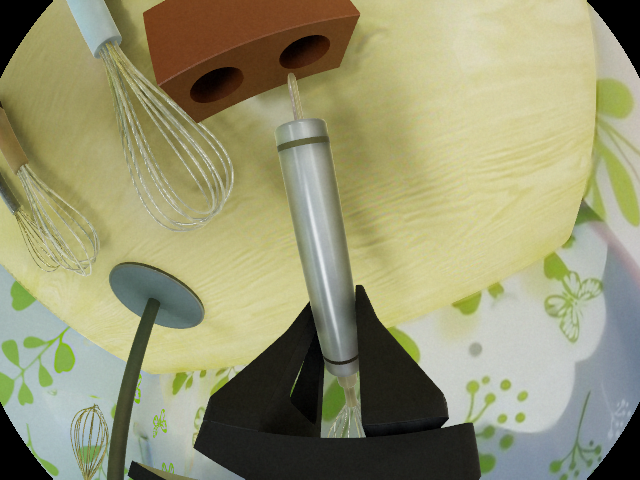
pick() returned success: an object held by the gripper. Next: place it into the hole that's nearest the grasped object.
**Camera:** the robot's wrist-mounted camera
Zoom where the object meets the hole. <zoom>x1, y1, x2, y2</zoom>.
<zoom>170, 0, 460, 290</zoom>
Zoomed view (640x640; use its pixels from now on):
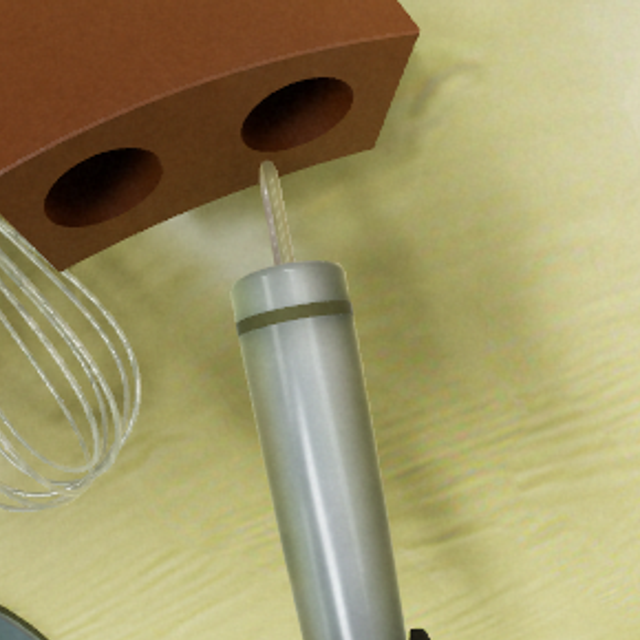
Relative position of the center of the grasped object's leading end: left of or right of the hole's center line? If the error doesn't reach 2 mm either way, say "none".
Left
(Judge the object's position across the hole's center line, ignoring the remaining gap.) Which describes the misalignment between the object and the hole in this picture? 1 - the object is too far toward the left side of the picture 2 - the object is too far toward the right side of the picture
1
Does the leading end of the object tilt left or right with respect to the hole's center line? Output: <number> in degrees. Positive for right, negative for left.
15
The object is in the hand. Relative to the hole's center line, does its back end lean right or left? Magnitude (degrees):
15° left
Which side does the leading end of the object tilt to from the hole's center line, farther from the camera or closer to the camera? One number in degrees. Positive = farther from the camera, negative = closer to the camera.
-4
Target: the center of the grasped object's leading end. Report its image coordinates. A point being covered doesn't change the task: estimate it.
[265, 163]
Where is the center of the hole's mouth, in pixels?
[298, 116]
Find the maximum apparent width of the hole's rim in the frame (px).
121
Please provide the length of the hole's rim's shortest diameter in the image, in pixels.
60
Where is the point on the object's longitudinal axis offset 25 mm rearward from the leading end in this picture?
[290, 298]
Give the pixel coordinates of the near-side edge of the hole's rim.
[284, 86]
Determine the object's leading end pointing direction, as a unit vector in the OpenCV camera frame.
[-0.18, -0.95, -0.27]
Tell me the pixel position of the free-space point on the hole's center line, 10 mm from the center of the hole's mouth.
[322, 159]
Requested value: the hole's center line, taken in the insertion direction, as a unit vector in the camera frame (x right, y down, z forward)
[-0.41, -0.90, -0.15]
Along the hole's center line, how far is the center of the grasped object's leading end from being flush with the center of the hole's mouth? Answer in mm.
5 mm
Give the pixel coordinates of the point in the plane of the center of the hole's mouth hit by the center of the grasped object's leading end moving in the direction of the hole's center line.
[254, 143]
